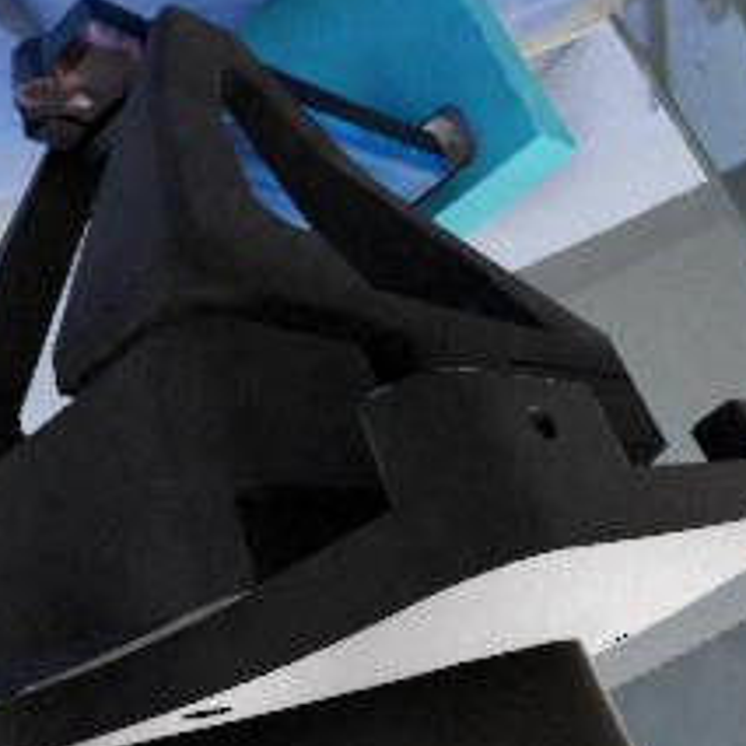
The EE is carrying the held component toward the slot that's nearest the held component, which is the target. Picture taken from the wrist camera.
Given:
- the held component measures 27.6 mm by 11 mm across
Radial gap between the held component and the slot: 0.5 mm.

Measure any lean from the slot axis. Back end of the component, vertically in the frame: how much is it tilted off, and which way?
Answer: 2°, up
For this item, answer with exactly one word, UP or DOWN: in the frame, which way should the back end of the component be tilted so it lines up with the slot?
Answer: DOWN
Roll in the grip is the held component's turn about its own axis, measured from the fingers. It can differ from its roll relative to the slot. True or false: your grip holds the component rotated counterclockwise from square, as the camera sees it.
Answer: False
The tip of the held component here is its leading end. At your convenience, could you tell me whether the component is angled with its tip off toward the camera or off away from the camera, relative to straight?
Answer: Toward
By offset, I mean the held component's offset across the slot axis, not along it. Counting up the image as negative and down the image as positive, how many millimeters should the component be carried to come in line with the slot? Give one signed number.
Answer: -3.4 mm
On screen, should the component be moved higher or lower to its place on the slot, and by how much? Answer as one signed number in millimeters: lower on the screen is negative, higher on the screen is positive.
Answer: +3.4 mm
